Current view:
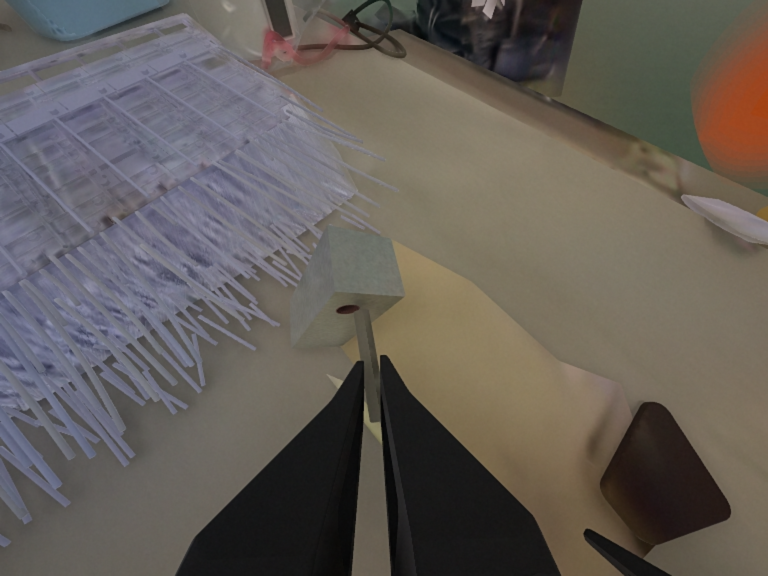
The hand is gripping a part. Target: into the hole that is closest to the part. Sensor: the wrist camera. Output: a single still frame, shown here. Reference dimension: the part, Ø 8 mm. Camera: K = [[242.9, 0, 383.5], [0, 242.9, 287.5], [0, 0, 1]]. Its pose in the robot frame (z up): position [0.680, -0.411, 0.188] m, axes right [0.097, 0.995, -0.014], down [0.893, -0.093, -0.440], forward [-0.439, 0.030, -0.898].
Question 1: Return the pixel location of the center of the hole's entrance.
[347, 309]
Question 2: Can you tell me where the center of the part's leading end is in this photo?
[361, 311]
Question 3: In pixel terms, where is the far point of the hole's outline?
[348, 313]
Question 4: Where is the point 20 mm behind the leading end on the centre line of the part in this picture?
[367, 351]
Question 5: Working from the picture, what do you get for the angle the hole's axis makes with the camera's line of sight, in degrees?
68
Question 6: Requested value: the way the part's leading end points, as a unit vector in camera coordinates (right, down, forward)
[-0.19, -0.93, 0.32]
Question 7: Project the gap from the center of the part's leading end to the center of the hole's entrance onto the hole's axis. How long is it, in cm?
0.31 cm
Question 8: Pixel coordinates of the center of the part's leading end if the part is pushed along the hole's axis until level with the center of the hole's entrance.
[360, 305]
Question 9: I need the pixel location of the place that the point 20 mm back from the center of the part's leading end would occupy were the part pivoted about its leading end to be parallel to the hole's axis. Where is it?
[367, 350]
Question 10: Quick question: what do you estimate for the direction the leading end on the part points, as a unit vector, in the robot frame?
[-0.99, -0.09, 0.12]
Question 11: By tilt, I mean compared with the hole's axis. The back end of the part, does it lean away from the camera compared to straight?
Yes
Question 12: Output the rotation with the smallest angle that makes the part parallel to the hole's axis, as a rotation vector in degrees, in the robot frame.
[1, -7, 0]
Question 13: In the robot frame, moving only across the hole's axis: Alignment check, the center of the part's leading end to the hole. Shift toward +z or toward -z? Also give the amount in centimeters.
0.22 cm -z
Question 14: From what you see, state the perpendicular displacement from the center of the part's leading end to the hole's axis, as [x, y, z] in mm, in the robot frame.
[0.6, -6.7, -2.2]
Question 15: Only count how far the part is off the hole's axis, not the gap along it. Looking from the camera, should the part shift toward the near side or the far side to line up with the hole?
Far side
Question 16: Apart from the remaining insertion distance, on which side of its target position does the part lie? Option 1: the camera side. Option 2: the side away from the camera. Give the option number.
1
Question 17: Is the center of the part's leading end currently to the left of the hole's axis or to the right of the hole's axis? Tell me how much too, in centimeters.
0.65 cm right
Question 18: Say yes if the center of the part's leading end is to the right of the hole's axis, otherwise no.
Yes
